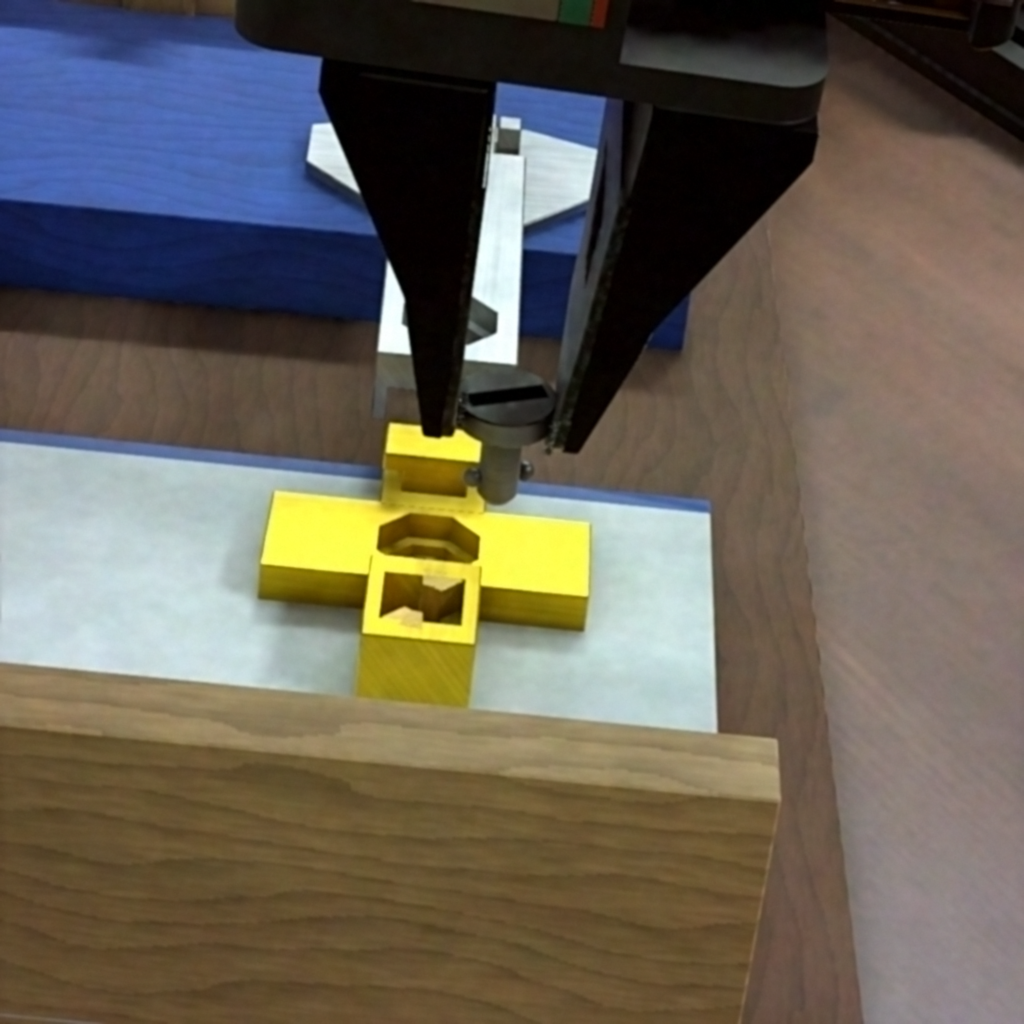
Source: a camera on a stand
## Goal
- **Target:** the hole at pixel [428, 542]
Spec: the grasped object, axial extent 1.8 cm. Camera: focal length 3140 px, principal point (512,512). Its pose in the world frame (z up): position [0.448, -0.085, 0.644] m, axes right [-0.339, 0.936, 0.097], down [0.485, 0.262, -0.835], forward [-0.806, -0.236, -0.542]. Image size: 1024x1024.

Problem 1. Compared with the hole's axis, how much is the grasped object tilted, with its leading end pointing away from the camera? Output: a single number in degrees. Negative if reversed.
+4
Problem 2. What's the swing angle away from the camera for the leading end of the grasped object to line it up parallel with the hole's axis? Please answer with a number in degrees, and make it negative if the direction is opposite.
-4
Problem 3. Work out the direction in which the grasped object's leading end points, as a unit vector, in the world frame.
[-0.08, -0.02, -1.00]
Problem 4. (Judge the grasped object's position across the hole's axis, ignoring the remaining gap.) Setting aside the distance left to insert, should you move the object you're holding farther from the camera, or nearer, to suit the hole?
Farther
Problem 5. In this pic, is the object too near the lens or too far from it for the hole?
Too near
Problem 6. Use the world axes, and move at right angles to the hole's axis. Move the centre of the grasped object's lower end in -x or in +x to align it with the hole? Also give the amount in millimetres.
+x, 1.4 mm
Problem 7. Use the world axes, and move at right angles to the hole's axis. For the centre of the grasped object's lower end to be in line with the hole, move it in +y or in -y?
-y
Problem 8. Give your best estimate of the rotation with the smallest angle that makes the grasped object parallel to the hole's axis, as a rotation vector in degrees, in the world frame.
[1, -4, 0]
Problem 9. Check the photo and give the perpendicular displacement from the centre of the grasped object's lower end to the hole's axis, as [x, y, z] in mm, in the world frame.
[1.4, -9.1, 0.0]
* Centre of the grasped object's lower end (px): (496,498)
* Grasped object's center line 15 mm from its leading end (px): (504,414)
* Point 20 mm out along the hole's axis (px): (439,427)
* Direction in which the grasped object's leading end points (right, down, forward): [-0.09, 0.79, 0.61]
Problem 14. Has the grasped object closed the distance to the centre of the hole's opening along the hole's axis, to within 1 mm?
No
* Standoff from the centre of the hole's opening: 9.9 mm
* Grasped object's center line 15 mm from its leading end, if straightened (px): (505,410)
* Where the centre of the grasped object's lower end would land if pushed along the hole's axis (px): (489,554)
